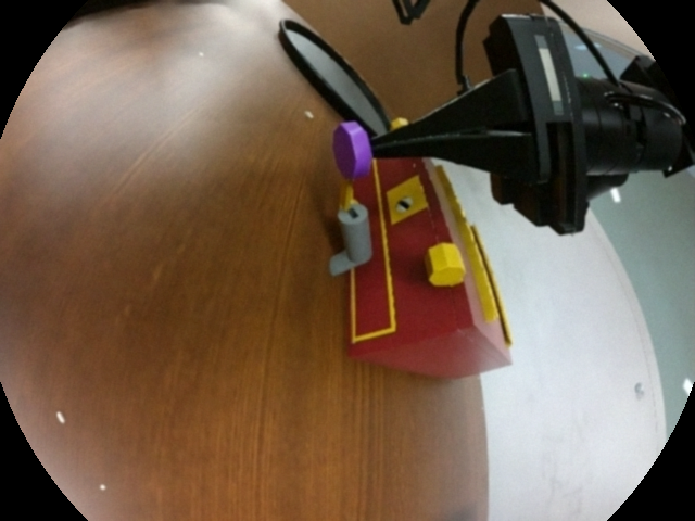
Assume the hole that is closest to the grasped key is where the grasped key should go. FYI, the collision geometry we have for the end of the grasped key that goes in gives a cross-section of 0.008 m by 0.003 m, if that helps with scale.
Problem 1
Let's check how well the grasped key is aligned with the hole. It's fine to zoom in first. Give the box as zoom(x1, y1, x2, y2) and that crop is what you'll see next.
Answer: zoom(290, 130, 400, 240)
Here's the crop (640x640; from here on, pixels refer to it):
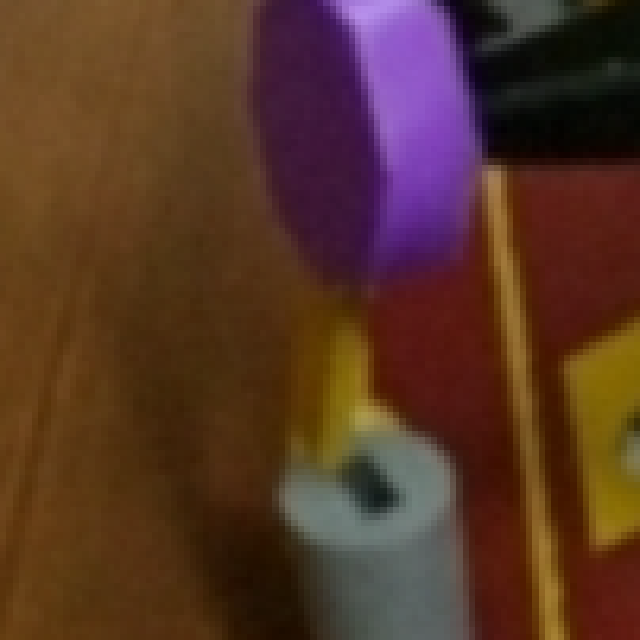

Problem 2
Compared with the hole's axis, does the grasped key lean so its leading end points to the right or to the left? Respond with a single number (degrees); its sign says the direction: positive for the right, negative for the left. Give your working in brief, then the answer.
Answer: Leading end at (315, 457)
50 mm back along its center line: (367, 25)
If it were straight, that would be at (221, 0)
The difference has a component of 137.2 px to the right
At about 12.96 px/mm, that's 137.2 / 12.96 = 10.6 mm
Its rear end leans asin(10.6 / 50) = 12° that way, so its leading end points to the left
=> -12

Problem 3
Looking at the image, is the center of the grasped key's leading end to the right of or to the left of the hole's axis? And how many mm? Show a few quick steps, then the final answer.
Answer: Leading end at (315, 457), hole at (366, 484)
Gap along the axis ≈ 1.9 mm
Pushed straight in, it lands at (318, 471)
Its miss has a component of 44.3 px to the left
Scale that way ≈ 10.02 px/mm
Offset = 44.3 / 10.02 = 4.4 mm
=> 4.4 mm left

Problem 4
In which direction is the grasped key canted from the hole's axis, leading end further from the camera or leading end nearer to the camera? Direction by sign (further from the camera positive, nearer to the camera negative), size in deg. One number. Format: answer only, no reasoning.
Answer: 8

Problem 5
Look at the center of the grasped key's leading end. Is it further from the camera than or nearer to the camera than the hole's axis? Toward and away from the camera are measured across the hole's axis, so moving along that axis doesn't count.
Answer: Further

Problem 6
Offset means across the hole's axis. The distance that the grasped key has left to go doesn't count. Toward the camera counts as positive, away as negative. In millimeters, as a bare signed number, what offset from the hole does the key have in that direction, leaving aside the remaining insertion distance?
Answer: -3.2

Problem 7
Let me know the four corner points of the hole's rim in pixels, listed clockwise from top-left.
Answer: (328, 466), (364, 451), (405, 503), (367, 519)

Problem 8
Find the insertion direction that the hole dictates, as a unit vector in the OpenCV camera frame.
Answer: [0.14, 0.59, 0.80]

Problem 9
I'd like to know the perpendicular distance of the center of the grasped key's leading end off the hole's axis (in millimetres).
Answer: 5.5
